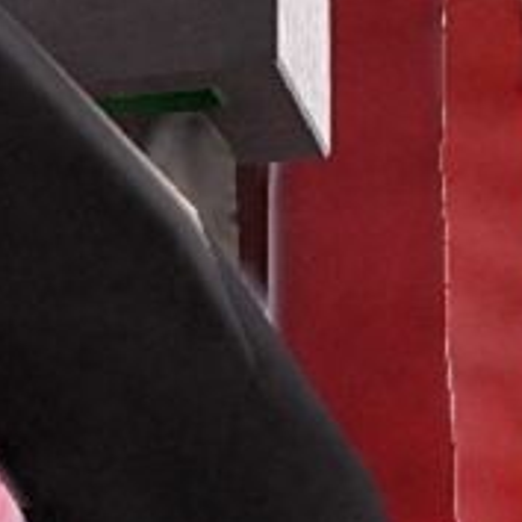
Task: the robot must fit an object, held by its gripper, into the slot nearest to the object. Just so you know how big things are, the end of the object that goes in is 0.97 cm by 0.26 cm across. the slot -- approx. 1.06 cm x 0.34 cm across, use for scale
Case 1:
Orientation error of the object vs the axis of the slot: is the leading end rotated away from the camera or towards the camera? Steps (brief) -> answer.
If it were straight, the object would be seen about 71° from end-on
It's seen about 79° from end-on
Its back end leans 79 - 71 = 8° away from the camera, so its leading end points towards the camera
So: towards
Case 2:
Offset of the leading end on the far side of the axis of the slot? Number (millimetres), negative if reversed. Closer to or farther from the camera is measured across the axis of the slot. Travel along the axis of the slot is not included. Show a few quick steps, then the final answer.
Leading end at (174, 114), slot at (143, 103)
Gap along the axis ≈ 0.3 mm
Pushed straight in, it lands at (174, 109)
Its miss has a component of 7.1 px away from the camera
Scale that way ≈ 4.78 px/mm
Offset = 7.1 / 4.78 = 1.5 mm
So: 1.5
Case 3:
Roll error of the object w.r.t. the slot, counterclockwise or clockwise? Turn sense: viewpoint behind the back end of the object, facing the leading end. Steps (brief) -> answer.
Across its leading end, its midline runs from (131, 114) to (218, 113)
Matched to the slot, that would run from (132, 116) to (217, 111)
So it's rolled about 13° clockwise
So: clockwise
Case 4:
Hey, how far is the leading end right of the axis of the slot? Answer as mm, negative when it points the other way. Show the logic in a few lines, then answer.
Leading end at (174, 114), slot at (143, 103)
Gap along the axis ≈ 0.3 mm
Pushed straight in, it lands at (174, 109)
Its miss has a component of 30.9 px right
Scale that way ≈ 14.03 px/mm
Offset = 30.9 / 14.03 = 2.2 mm
So: 2.2
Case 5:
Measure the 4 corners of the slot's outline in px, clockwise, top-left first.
(65, 101), (211, 88), (221, 104), (78, 117)
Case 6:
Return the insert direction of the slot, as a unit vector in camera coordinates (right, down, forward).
[0.01, -0.99, 0.16]
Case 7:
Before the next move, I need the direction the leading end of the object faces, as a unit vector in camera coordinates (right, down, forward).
[-0.01, -1.00, 0.02]
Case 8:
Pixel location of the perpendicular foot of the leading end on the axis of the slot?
(143, 107)
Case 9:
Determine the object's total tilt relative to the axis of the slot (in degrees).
8
